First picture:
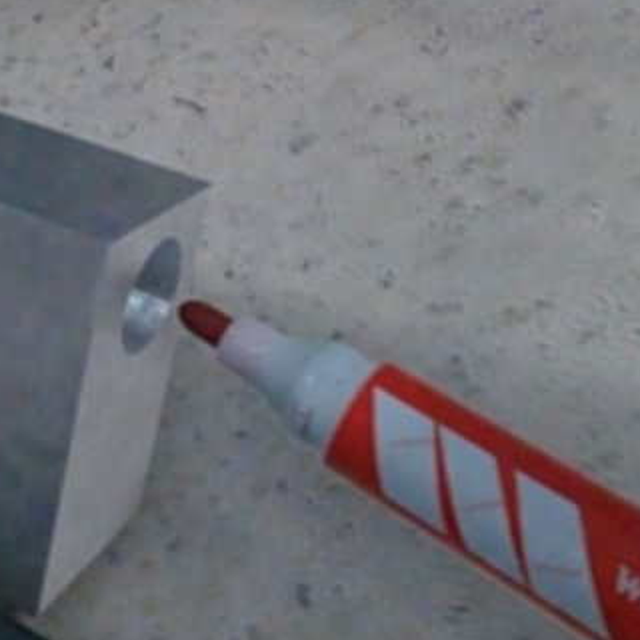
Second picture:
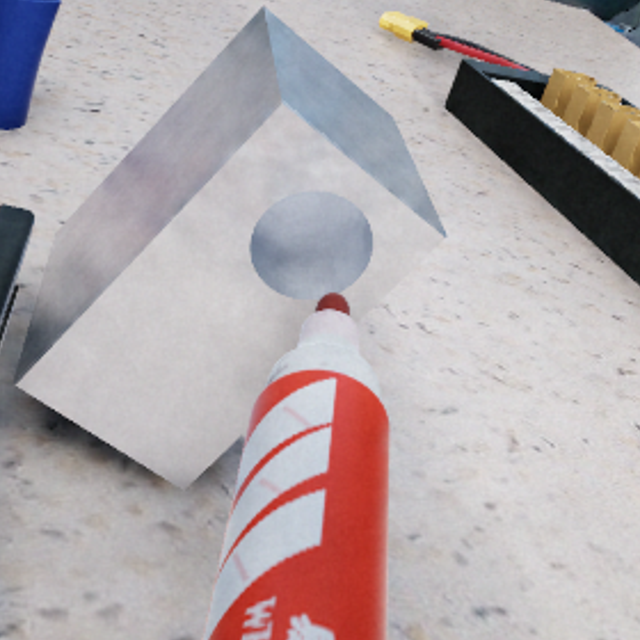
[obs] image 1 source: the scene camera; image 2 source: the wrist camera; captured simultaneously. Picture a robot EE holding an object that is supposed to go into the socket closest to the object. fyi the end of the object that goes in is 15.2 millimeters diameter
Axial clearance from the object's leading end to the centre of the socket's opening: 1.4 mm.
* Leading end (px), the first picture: (179, 306)
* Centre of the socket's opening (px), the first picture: (152, 296)
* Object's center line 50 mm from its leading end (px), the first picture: (551, 535)
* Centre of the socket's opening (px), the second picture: (311, 246)
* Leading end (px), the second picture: (334, 298)
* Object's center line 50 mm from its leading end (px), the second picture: (299, 601)
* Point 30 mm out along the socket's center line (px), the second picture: (339, 387)
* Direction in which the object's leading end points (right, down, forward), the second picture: [0.07, -0.38, 0.92]
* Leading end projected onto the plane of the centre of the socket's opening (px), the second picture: (333, 292)
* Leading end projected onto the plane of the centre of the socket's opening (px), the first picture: (170, 302)

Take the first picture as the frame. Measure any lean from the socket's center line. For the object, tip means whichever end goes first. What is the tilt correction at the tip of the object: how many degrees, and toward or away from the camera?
4° toward the camera

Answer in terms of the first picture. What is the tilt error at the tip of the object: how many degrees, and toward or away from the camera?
4° away from the camera

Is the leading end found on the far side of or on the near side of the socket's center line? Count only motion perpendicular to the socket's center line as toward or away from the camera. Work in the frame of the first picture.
Far side

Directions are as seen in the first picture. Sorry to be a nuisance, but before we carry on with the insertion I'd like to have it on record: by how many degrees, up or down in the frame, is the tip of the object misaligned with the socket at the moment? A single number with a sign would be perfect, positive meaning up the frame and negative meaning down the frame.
+9°

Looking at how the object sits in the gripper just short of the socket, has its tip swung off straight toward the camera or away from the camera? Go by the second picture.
Its tip has swung 2° away from the camera.

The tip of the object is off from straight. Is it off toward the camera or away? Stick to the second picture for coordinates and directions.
away
